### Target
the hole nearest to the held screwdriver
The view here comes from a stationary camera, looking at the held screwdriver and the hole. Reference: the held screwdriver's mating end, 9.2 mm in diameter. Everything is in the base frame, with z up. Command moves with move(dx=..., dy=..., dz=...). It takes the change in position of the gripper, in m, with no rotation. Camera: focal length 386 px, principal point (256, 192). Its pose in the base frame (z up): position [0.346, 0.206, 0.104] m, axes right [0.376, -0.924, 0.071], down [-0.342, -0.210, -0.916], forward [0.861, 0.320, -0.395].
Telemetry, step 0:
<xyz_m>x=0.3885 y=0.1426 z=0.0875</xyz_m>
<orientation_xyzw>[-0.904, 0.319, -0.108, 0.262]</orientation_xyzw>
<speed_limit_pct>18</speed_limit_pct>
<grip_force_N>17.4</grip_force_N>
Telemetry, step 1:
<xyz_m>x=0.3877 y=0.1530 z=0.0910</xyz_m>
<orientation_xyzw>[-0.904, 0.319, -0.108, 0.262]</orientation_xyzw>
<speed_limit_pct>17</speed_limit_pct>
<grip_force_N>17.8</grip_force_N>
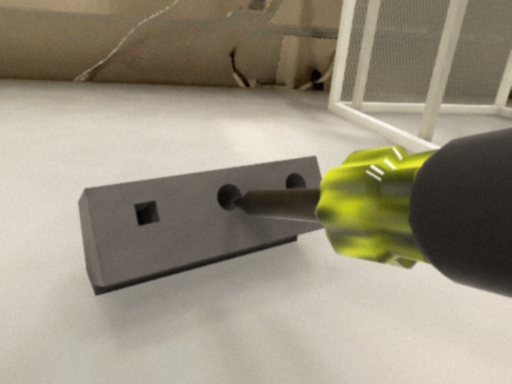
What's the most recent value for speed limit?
17%

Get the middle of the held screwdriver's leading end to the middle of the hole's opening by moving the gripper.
move(dx=0.0008, dy=0.0023, dz=0.0012)

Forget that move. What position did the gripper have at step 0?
x=0.3885 y=0.1426 z=0.0875
